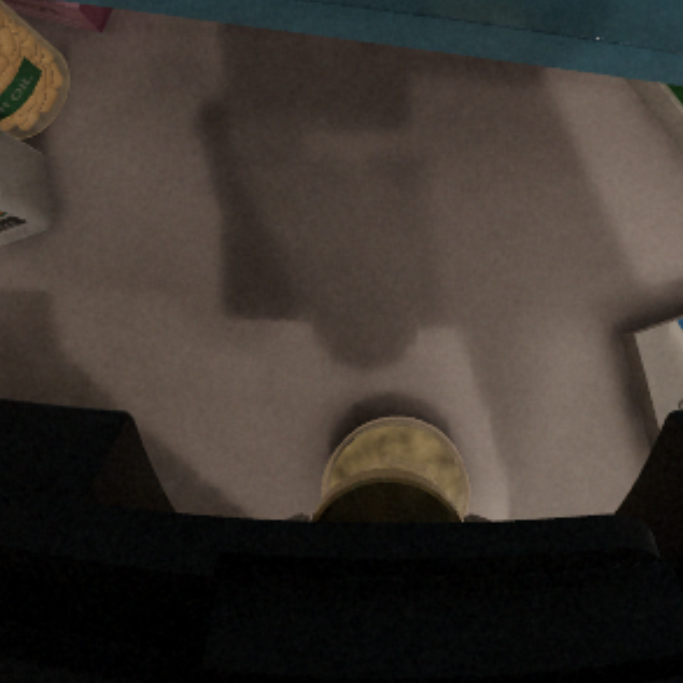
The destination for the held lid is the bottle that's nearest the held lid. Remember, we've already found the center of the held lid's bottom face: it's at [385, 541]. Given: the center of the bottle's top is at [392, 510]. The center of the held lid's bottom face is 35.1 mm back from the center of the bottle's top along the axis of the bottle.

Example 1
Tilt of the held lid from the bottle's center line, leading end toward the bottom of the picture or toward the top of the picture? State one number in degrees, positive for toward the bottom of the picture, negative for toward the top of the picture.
-3
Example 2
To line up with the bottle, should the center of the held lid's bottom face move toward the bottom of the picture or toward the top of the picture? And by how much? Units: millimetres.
0 mm
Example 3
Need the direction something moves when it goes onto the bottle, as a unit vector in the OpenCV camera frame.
[0.06, 0.21, 0.98]
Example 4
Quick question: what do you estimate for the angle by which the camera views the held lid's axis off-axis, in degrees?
19
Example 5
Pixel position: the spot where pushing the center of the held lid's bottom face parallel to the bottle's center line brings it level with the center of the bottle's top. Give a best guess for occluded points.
[391, 509]
